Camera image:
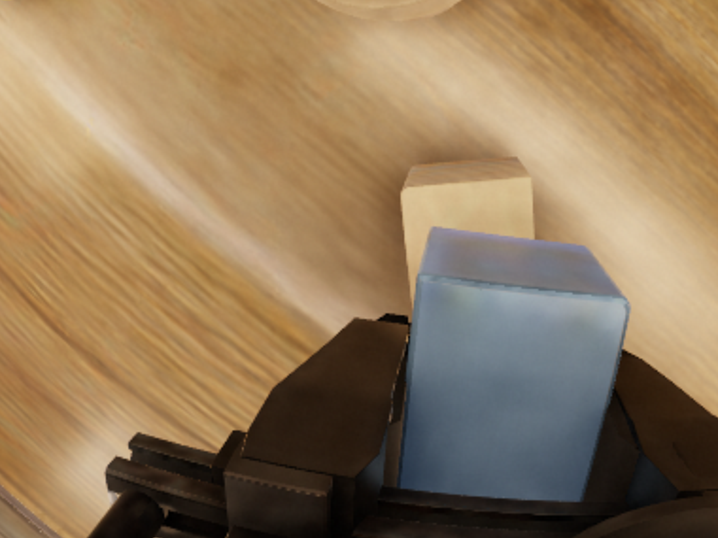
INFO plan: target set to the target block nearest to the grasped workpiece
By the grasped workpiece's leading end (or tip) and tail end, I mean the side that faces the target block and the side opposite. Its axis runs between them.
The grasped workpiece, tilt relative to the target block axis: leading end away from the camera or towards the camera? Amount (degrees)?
2.3° away
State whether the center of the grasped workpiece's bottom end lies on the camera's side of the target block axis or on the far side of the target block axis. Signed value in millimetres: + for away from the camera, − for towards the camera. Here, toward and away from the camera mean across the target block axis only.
5.2
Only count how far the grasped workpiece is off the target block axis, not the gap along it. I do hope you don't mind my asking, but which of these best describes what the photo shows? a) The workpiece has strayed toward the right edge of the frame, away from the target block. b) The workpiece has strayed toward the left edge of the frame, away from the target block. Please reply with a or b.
a
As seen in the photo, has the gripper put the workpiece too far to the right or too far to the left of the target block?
It has put it too far to the right.
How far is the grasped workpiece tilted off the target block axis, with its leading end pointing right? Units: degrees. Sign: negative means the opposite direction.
0.9
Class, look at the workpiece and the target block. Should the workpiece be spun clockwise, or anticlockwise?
anticlockwise
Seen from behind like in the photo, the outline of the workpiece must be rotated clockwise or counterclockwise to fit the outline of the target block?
counterclockwise
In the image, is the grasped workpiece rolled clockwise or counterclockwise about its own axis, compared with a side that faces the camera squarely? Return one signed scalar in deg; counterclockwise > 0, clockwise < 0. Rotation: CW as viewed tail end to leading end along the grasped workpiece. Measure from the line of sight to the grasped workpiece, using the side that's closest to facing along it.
-11.7
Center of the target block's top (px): (474, 308)
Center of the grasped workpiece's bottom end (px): (489, 382)
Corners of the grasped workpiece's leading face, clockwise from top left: (430, 225), (593, 244), (539, 504), (399, 491)
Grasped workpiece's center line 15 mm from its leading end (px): (492, 421)
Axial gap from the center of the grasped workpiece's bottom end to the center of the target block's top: 26.2 mm
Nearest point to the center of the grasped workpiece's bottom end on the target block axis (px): (478, 360)
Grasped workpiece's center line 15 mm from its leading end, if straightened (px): (494, 424)
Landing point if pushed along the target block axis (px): (484, 327)
